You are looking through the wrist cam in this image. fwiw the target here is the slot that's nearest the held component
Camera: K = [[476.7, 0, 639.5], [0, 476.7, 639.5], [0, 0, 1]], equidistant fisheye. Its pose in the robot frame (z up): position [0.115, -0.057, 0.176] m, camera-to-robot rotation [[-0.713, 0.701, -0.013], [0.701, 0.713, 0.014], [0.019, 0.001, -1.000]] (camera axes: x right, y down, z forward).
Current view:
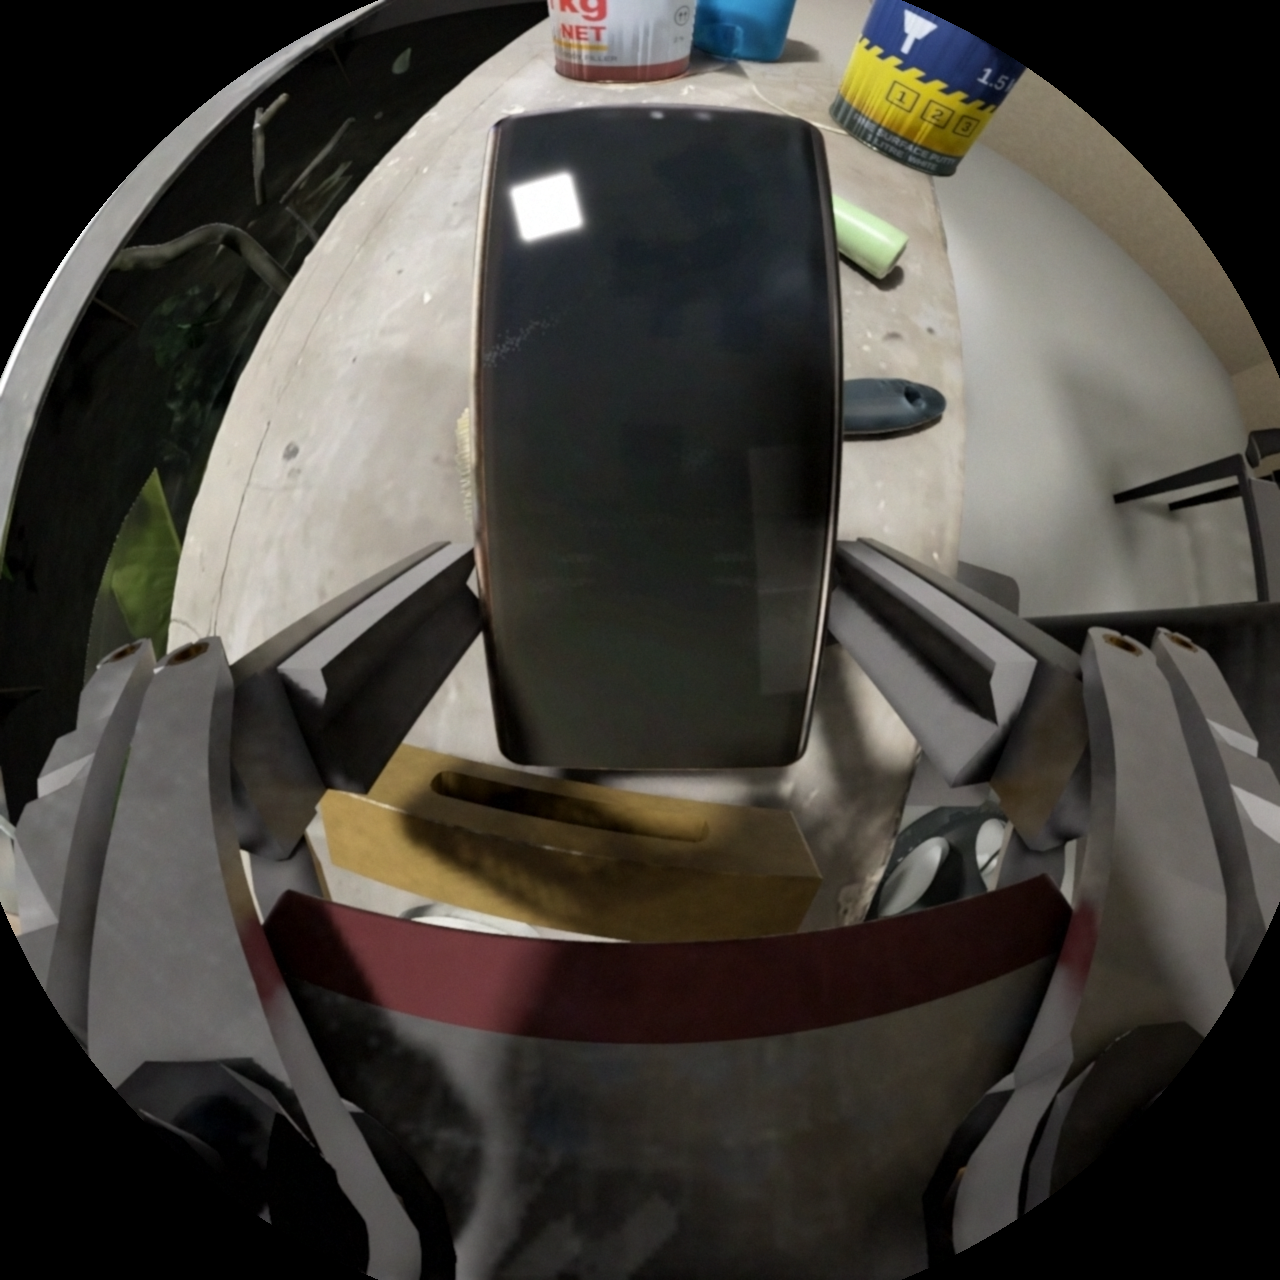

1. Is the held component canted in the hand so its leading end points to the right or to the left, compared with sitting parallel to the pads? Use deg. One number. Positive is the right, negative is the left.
-1

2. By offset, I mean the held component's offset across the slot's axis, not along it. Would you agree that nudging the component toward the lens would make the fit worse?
Yes

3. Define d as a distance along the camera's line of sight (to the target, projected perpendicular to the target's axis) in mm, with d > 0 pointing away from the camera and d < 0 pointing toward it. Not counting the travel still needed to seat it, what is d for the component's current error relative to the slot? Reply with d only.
-4

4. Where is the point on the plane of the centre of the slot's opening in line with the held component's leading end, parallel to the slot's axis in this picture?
(638, 830)

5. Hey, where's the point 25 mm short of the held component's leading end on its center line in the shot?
(654, 671)

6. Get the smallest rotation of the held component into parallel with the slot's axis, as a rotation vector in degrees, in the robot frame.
[2, -7, -9]

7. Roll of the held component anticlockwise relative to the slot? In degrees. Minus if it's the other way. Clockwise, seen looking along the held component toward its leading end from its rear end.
1

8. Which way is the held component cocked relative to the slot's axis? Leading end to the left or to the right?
right

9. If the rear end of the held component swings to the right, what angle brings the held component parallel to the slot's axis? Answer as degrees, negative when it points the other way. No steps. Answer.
9

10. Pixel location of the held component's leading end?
(652, 761)

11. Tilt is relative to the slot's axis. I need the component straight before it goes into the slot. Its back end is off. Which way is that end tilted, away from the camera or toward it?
Toward the camera.

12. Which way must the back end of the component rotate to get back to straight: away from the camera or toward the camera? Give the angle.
Away from the camera, 7°

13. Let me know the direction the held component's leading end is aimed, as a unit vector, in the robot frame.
[0.65, 0.67, -0.35]

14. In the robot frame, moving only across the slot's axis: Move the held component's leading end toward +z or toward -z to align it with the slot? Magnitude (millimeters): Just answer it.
4 mm -z

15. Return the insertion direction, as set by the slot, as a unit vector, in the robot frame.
[0.79, 0.57, -0.23]

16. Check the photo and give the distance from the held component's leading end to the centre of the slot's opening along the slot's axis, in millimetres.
22

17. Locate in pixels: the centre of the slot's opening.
(567, 809)
